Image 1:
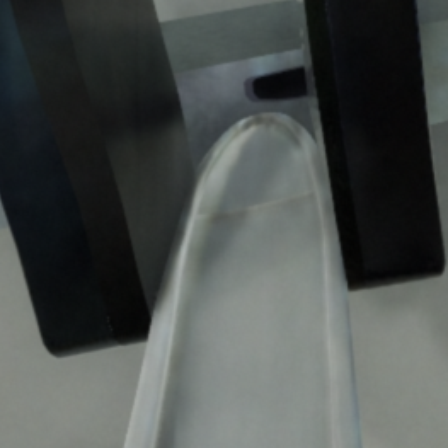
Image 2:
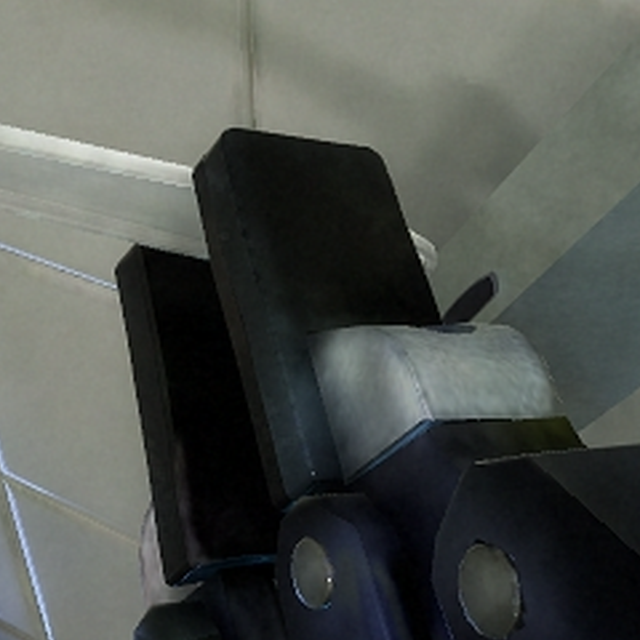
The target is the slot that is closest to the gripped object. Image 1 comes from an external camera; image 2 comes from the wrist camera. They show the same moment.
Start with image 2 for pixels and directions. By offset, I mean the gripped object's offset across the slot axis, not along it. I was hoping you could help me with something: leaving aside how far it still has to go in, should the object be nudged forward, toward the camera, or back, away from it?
back
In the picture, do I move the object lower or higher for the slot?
Move it lower in the picture.
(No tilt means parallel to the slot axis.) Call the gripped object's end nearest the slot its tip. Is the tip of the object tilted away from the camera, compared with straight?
Yes
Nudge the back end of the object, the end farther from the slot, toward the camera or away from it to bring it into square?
Away from it
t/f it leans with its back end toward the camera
true
